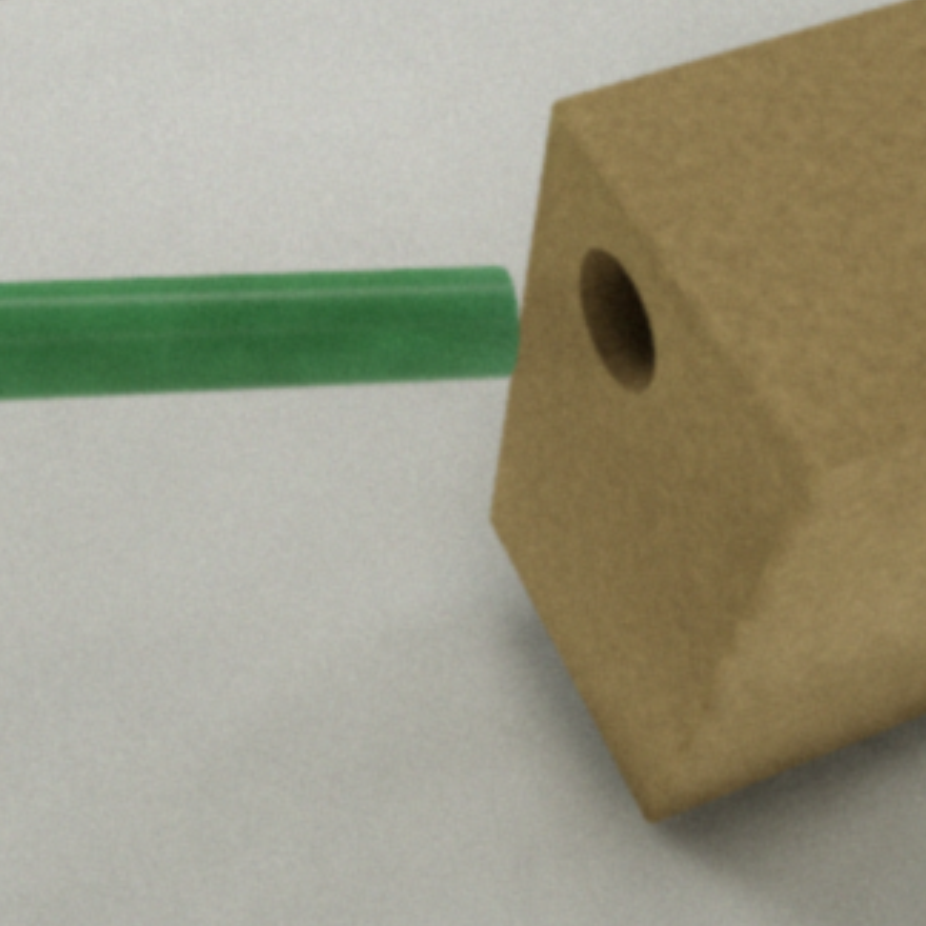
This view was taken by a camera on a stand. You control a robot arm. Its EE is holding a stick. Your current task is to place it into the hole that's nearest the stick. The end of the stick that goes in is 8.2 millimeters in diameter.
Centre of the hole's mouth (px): (615, 320)
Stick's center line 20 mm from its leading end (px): (221, 334)
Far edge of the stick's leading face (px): (487, 328)
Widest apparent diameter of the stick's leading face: 113 px
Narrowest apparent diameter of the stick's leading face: 33 px
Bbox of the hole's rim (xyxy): [579, 248, 655, 393]
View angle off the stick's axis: 73°
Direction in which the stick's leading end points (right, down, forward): [0.99, -0.04, 0.14]
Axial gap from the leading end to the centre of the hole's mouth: 12.0 mm
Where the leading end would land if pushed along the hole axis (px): (653, 274)
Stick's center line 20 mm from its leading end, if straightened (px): (234, 407)
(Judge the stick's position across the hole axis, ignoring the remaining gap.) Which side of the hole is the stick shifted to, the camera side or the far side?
The camera side, 9.3 mm.
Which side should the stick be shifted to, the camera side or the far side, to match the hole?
The far side, 9.3 mm.
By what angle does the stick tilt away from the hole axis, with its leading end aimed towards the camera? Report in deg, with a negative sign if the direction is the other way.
1
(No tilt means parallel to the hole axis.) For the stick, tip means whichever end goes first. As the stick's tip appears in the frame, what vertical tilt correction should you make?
Tip tilted up
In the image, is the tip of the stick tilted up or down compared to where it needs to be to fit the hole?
down
